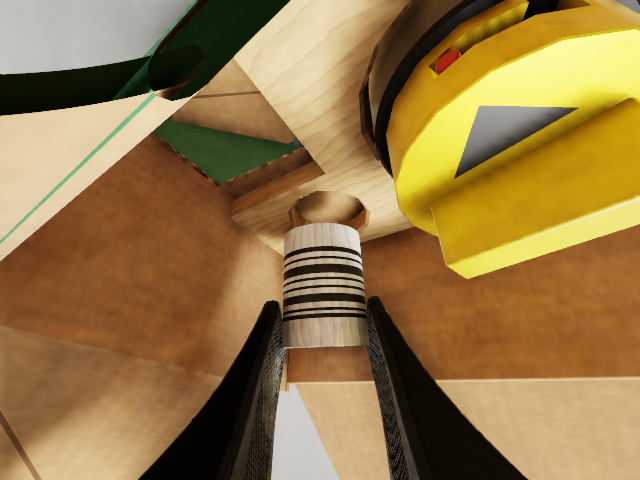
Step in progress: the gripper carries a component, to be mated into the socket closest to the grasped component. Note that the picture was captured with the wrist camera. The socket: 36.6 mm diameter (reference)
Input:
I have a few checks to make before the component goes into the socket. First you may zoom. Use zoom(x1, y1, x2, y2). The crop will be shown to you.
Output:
zoom(190, 110, 440, 360)
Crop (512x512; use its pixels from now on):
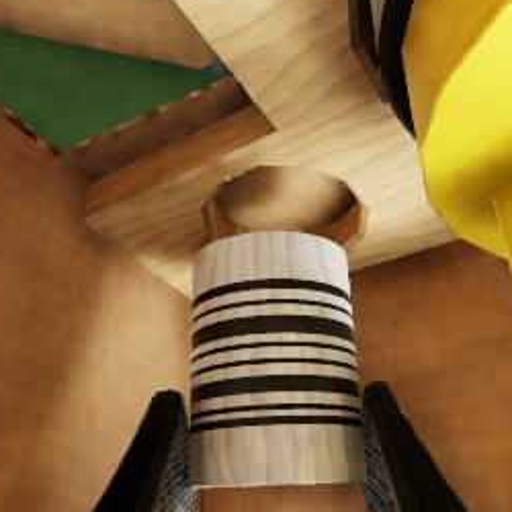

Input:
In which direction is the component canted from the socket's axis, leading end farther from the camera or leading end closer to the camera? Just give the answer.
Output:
closer

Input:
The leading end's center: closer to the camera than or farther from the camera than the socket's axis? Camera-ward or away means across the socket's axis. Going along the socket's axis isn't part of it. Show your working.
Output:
Leading end at (269, 262), socket at (284, 223)
Gap along the axis ≈ 14.1 mm
Pushed straight in, it lands at (271, 213)
Its miss has a component of 9.3 px closer to the camera
Scale that way ≈ 2.65 px/mm
Offset = 9.3 / 2.65 = 3.5 mm
Answer: closer

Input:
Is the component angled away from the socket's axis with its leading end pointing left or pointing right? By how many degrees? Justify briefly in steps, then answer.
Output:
Leading end at (269, 262)
30 mm back along its center line: (275, 400)
If it were straight, that would be at (264, 391)
The difference has a component of 10.5 px right
At about 5.06 px/mm, that's 10.5 / 5.06 = 2.1 mm
Its rear end leans asin(2.1 / 30) = 4° that way, so its leading end points left
Answer: left, 4°
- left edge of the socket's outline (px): (204, 221)
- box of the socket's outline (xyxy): [205, 167, 365, 268]
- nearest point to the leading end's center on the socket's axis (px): (284, 272)
